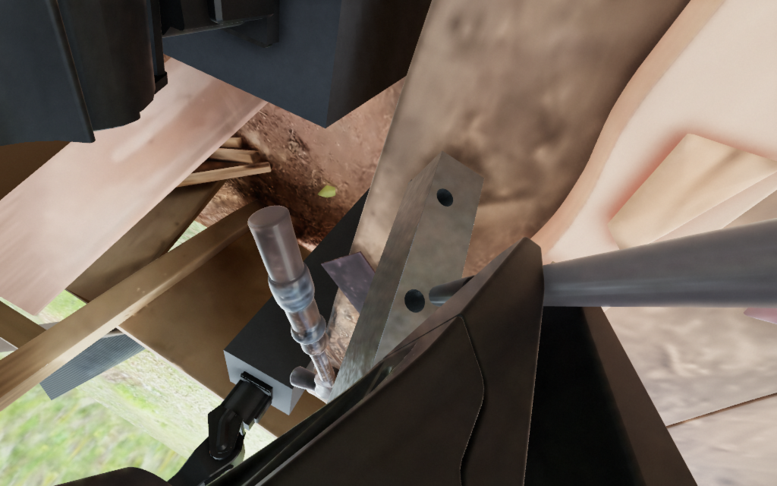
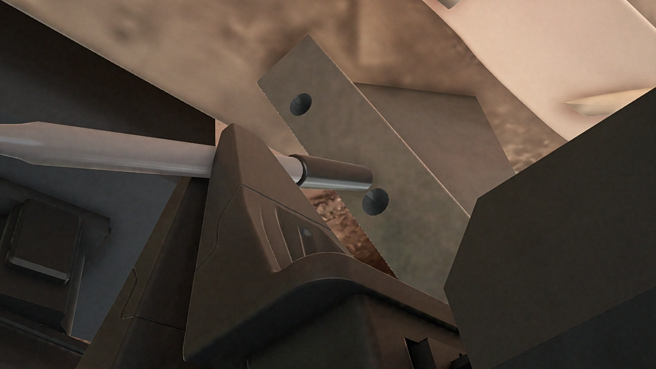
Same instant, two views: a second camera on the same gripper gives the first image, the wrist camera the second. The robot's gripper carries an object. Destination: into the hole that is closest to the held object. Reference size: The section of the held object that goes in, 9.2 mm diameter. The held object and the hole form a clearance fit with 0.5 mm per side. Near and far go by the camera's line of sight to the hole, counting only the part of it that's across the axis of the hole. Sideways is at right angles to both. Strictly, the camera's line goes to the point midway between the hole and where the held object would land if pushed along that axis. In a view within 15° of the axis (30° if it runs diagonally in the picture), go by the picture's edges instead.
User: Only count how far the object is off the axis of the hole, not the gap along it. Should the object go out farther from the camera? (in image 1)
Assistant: No
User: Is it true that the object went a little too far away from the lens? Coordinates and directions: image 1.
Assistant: Yes
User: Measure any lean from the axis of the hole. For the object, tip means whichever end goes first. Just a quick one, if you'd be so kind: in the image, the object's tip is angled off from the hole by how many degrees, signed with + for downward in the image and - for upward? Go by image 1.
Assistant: -3.1°
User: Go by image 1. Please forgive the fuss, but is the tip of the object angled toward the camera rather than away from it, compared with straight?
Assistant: No
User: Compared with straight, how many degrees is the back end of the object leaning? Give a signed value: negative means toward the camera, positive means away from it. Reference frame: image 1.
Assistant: -20.4°
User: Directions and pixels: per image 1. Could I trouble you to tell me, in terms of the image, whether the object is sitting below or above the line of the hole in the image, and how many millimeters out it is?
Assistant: Below, 1 mm
